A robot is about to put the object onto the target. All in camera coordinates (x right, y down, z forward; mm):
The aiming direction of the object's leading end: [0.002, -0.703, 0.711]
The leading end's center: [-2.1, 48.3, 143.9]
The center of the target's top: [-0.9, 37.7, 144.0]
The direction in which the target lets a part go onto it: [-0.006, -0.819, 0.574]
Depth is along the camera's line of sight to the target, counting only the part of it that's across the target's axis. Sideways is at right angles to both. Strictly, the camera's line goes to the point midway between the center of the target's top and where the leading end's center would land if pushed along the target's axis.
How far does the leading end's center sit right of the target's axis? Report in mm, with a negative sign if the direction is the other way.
-1.2
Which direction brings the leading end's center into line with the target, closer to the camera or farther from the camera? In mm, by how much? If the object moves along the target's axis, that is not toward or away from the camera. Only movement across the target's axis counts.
closer, 6.0 mm
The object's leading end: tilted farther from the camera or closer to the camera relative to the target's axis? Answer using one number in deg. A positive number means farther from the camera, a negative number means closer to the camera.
10
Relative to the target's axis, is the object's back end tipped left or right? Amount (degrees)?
left, 1°
